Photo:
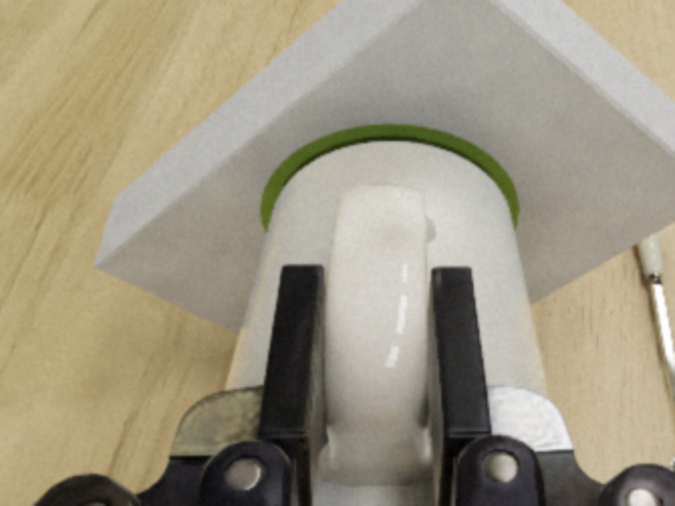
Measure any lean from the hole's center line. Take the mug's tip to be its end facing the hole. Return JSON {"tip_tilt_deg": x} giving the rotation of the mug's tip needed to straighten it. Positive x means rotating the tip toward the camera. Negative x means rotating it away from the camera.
{"tip_tilt_deg": 4}
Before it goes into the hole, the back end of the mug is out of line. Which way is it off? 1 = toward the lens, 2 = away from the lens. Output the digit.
1
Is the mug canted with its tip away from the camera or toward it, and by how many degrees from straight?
Tip away from the camera, 4°
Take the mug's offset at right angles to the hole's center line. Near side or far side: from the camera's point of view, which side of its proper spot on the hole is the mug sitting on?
Near side
